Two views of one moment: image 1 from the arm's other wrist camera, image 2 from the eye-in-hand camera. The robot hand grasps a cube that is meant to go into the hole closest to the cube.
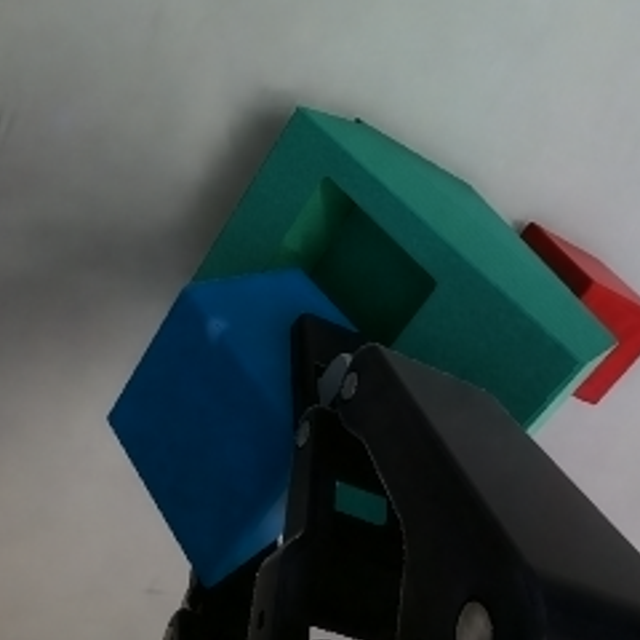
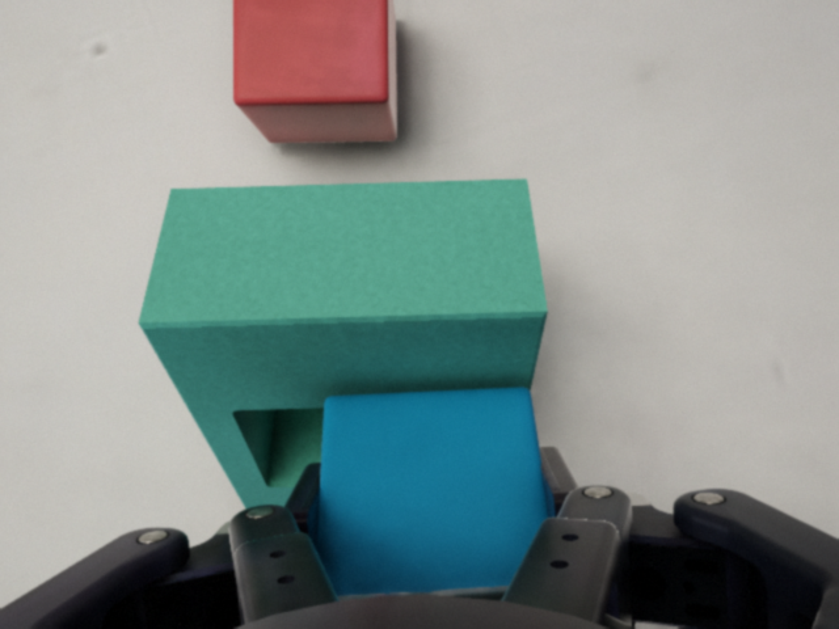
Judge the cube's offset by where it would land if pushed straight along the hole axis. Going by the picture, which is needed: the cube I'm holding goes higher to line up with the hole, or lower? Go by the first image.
higher
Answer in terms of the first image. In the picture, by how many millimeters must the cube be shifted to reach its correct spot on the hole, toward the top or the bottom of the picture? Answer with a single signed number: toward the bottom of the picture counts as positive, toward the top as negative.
-25.9 mm
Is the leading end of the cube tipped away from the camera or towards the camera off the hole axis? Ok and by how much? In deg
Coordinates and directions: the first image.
away, 1.4°
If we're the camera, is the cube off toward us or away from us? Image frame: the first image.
away from us
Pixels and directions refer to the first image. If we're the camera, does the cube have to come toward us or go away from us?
toward us
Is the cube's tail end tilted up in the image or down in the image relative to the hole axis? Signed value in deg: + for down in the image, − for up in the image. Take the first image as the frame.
3.4
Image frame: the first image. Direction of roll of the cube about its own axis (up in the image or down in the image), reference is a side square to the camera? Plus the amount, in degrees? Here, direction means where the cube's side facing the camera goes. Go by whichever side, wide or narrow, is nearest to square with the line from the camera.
up, 25.2°
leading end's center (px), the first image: (310, 381)
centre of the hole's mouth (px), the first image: (333, 287)
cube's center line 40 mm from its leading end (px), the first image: (220, 420)
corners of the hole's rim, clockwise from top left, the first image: (325, 173), (439, 283), (342, 409), (250, 289)
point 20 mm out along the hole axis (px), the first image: (294, 291)
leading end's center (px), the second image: (429, 440)
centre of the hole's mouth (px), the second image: (340, 450)
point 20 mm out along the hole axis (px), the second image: (337, 518)
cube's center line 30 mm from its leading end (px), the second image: (434, 550)
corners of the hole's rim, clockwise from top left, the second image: (230, 410), (428, 404), (429, 483), (267, 487)
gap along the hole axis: 4.2 mm
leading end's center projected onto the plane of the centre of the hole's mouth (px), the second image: (428, 425)
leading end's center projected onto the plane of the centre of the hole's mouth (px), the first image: (318, 378)
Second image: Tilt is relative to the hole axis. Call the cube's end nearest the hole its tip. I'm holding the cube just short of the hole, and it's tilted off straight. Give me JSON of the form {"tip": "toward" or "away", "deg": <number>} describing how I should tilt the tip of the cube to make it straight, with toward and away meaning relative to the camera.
{"tip": "toward", "deg": 3.6}
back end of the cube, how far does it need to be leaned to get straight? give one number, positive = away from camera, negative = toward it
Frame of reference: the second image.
+3.6°
